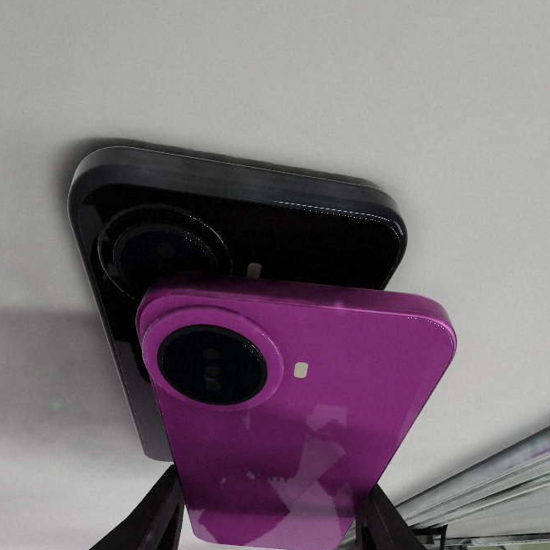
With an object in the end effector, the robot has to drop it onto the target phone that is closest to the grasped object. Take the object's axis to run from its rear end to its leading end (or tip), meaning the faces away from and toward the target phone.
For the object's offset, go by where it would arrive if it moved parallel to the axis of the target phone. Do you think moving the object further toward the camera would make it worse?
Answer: No
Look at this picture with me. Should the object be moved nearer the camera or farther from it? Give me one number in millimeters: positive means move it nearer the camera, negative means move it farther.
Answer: +12.9 mm
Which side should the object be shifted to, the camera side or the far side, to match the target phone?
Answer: The camera side, 12.9 mm.
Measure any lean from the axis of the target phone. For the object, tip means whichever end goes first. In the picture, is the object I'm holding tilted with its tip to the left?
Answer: No
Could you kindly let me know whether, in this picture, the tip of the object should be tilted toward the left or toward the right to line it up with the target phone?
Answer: The tip should be tilted toward the left.
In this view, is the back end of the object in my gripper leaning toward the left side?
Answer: Yes
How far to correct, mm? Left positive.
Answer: 16.6 mm
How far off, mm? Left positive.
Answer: -16.6 mm
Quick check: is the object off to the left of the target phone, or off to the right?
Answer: It's off to the right.
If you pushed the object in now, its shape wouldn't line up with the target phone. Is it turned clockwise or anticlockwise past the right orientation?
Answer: It's turned anticlockwise past it.
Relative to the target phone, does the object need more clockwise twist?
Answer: Yes.
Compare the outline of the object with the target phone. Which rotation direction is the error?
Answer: Counterclockwise
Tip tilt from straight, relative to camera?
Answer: 11.3° away from the camera.
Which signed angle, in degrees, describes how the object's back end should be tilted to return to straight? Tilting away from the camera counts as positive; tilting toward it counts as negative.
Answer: +11.3°
